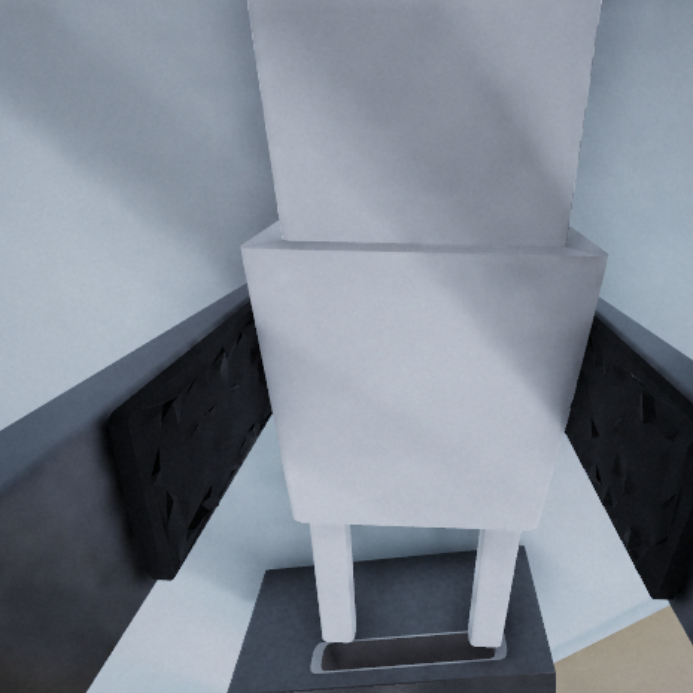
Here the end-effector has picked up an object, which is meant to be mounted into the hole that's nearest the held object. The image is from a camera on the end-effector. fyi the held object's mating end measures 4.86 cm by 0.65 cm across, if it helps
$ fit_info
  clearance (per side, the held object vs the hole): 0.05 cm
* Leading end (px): (411, 634)
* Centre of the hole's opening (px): (407, 650)
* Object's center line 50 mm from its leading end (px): (413, 498)
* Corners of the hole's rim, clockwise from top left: (324, 643), (493, 630), (497, 658), (319, 671)
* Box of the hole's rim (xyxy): [319, 630, 497, 671]
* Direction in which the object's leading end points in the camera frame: [-0.01, 0.88, 0.47]
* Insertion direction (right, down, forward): [0.15, 0.86, 0.49]
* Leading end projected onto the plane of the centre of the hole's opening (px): (416, 651)

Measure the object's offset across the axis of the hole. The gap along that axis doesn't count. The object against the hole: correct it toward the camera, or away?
away

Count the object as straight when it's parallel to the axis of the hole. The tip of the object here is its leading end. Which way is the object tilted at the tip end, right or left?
Left

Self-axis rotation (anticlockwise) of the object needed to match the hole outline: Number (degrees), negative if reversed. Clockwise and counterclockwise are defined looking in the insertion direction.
1
